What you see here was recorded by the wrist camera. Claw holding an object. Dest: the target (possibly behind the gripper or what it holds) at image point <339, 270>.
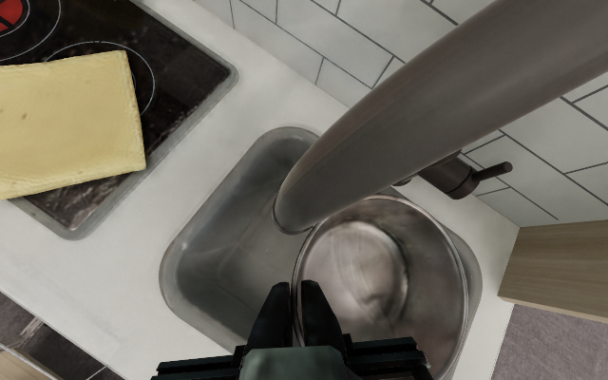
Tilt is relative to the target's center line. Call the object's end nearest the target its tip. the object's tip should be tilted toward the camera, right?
no
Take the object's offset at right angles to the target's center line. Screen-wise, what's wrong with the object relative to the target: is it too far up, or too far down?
It's too far down on the screen.
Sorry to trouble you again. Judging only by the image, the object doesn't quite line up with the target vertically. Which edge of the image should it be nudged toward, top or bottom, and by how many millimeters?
Top, 3 mm
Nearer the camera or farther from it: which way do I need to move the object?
Nearer the camera.
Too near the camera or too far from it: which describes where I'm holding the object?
Too far from it.
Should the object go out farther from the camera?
No
